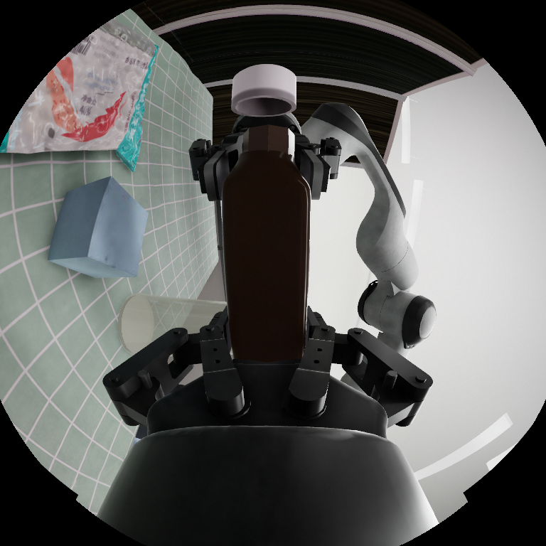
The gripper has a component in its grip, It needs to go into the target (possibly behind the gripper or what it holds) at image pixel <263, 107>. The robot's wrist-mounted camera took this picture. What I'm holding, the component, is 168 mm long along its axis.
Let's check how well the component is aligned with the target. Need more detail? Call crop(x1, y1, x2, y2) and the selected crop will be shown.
crop(110, 40, 390, 320)
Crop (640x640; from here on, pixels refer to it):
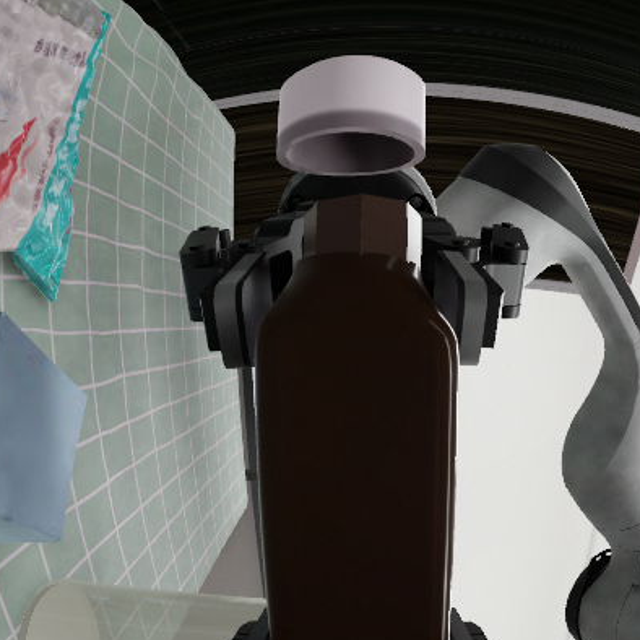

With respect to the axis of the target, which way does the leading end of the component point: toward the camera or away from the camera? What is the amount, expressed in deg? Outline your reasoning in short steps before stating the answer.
If it were straight, the component would be seen about 77° from end-on
It's seen about 69° from end-on
Its tail end leans 77 - 69 = 8° toward the camera, so its leading end points away from the camera
So: 8° away

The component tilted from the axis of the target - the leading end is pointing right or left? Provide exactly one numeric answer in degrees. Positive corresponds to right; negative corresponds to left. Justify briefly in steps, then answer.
Leading end at (362,215)
50 mm back along its center line: (360,397)
If it were straight, that would be at (363,395)
The difference has a component of 3.3 px left
At about 3.75 px/mm, that's 3.3 / 3.75 = 0.9 mm
Its tail end leans asin(0.9 / 50) = 1° that way, so its leading end points right
So: 1

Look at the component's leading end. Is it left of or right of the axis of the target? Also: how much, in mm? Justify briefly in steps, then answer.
Leading end at (362,215), target at (350,154)
Gap along the axis ≈ 15.6 mm
Pushed straight in, it lands at (362,162)
Its miss has a component of 12.1 px right
Scale that way ≈ 3.92 px/mm
Offset = 12.1 / 3.92 = 3.1 mm
So: 3.1 mm right

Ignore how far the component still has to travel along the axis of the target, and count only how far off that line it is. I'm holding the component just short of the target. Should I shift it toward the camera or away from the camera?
I should shift it toward the camera.
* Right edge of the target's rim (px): (414,155)
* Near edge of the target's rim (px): (349,131)
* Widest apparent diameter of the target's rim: 129 px
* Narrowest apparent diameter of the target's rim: 40 px
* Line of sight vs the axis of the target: 70°
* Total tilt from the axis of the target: 8°
